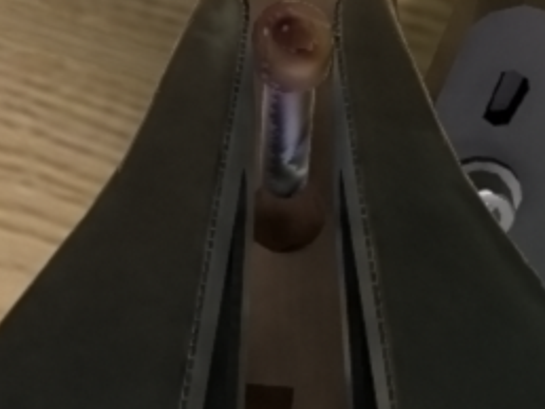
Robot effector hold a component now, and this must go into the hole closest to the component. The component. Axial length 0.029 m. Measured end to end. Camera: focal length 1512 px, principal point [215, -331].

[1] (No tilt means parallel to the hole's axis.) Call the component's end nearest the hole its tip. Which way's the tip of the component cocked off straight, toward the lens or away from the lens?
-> Away
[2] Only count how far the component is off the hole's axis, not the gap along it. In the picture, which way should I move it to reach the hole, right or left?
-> left
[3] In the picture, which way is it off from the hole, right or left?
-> right
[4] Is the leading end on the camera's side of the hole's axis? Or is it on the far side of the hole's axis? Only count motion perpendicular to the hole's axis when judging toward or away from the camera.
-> Far side
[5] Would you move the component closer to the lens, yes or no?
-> Yes
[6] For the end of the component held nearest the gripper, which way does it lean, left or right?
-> right
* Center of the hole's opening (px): [285, 214]
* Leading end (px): [283, 179]
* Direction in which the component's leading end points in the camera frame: [0.00, 0.76, 0.64]
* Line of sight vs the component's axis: 31 deg
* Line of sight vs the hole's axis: 31 deg
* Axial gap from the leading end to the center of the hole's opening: 2 mm
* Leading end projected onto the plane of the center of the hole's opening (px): [286, 190]
